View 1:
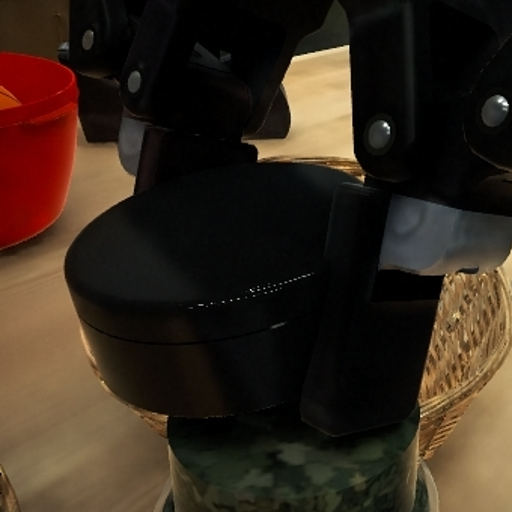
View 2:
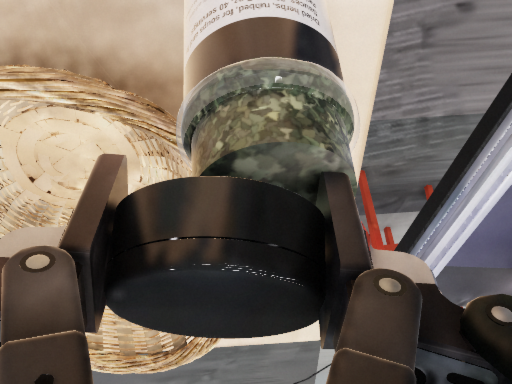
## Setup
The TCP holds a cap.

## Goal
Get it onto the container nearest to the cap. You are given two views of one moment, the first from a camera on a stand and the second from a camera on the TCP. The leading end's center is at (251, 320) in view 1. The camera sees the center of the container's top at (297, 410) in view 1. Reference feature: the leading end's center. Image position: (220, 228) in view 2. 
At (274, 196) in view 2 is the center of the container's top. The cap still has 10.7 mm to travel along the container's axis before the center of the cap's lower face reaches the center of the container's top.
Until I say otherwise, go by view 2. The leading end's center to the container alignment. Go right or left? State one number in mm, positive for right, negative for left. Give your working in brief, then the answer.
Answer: Leading end at (220, 228), container at (274, 196)
Gap along the axis ≈ 10.7 mm
Pushed straight on, it lands at (219, 192)
Its miss has a component of 54.8 px left
Scale that way ≈ 4.03 px/mm
Offset = 54.8 / 4.03 = 13.6 mm
So: 13.6
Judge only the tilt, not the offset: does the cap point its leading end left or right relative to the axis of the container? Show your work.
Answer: Leading end at (220, 228)
10 mm back along its center line: (218, 268)
If it were straight, that would be at (222, 265)
The difference has a component of 4.2 px left
At about 4.42 px/mm, that's 4.2 / 4.42 = 1.0 mm
Its rear end leans asin(1.0 / 10) = 6° that way, so its leading end points right
So: Right
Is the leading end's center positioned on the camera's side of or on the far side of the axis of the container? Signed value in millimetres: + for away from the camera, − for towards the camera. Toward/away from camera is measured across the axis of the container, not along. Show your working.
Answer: View 2: leading end at (220, 228), container at (274, 196)
View 1: leading end at (251, 320), container at (297, 410)
Let g be the gap along the axis, d the offset away from view 2's camera, and s the offset to the right in view 2
s ≈ -13.6 mm
In view 2 it looks 6.1 mm out along the axis: 0.81 g + 0.59 d + 0.03 s = 6.1
In view 1 it looks 15.8 mm out along the axis: 0.79 g - 0.45 d - 0.41 s = 15.8
Solving: g = 10.8 mm, d = -3.8 mm
So: -3.8
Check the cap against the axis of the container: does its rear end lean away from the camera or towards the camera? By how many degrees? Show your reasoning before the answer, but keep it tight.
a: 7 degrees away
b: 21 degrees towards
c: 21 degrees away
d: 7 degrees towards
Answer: Leading end at (220, 228)
10 mm back along its center line: (218, 268)
If it were straight, that would be at (222, 265)
The difference has a component of 3.0 px away from the camera
At about 2.23 px/mm, that's 3.0 / 2.23 = 1.3 mm
Its rear end leans asin(1.3 / 10) = 7° that way, so its leading end points towards the camera
So: a
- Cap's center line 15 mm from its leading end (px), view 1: (232, 246)
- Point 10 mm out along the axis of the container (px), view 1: (296, 360)
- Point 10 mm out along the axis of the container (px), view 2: (278, 230)
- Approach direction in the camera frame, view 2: [-0.07, -0.80, 0.60]
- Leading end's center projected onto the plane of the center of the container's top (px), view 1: (253, 372)
